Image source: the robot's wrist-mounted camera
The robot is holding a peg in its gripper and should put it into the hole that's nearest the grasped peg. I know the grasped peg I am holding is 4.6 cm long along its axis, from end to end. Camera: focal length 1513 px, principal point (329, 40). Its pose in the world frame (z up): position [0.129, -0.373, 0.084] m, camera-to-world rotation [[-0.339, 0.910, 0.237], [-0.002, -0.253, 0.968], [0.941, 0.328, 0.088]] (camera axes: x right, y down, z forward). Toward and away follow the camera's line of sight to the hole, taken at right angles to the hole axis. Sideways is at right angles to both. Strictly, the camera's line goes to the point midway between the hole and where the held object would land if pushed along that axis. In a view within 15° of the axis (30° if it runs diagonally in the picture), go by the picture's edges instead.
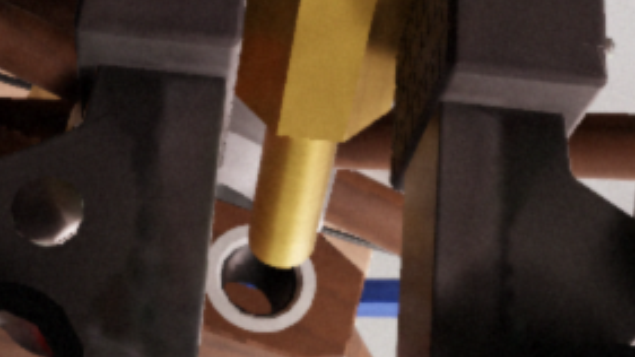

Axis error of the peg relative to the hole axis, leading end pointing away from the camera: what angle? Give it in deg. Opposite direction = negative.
-5
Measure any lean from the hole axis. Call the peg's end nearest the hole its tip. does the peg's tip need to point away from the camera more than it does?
yes
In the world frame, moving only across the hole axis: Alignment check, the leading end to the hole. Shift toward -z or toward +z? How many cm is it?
0.02 cm -z
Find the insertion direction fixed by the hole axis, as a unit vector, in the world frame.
[0.75, 0.66, 0.03]
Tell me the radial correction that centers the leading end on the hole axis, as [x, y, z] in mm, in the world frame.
[-0.2, 0.2, -0.2]
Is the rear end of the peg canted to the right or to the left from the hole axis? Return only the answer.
Left
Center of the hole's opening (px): (259, 278)
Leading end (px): (280, 244)
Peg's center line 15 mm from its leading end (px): (303, 125)
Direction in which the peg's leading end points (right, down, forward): [-0.13, 0.64, 0.76]
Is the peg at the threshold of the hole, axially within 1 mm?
No
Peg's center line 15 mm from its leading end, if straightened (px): (325, 151)
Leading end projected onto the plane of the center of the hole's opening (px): (261, 282)
